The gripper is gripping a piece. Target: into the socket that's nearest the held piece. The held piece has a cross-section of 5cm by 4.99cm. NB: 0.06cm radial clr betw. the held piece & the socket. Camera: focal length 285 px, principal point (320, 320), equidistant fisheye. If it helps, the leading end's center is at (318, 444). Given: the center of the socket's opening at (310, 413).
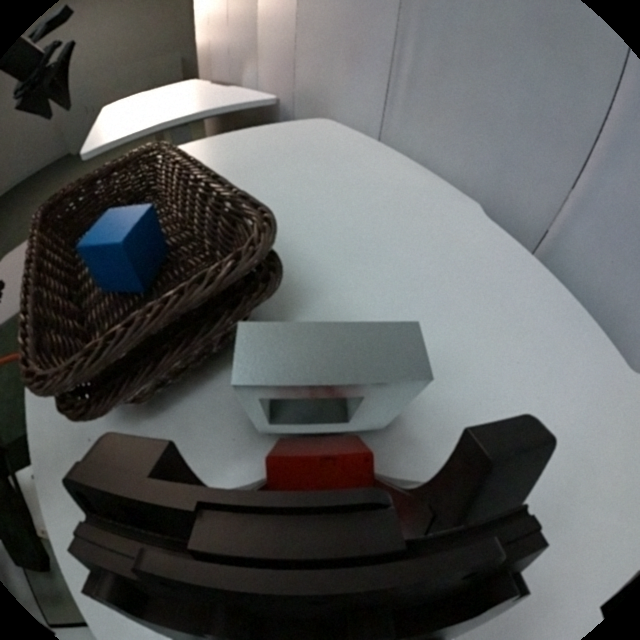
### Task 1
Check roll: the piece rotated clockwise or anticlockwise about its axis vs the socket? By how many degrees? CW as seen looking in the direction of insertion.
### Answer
4 degrees anticlockwise
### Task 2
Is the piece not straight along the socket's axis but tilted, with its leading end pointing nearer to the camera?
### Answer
yes
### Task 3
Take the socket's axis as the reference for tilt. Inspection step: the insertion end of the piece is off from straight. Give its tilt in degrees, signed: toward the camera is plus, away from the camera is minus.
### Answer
22°
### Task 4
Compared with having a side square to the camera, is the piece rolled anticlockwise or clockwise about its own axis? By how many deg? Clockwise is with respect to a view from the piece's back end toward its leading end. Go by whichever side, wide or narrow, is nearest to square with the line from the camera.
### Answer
0 degrees
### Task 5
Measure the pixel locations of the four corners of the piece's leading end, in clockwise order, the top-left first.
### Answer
(278, 437), (358, 434), (374, 452), (264, 456)
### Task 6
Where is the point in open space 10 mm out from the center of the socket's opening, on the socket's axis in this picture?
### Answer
(311, 430)
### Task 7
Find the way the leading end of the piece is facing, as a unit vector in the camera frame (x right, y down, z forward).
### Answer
[-0.04, -0.97, 0.23]
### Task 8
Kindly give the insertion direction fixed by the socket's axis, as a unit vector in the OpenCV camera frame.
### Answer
[-0.05, -0.82, 0.57]
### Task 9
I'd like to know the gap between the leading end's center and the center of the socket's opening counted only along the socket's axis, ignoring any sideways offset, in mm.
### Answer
18
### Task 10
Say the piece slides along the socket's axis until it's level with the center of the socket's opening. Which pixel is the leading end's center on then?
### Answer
(317, 413)
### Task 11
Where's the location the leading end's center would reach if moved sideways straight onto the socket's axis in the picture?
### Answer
(311, 445)
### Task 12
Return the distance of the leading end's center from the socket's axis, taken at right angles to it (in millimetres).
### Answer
4
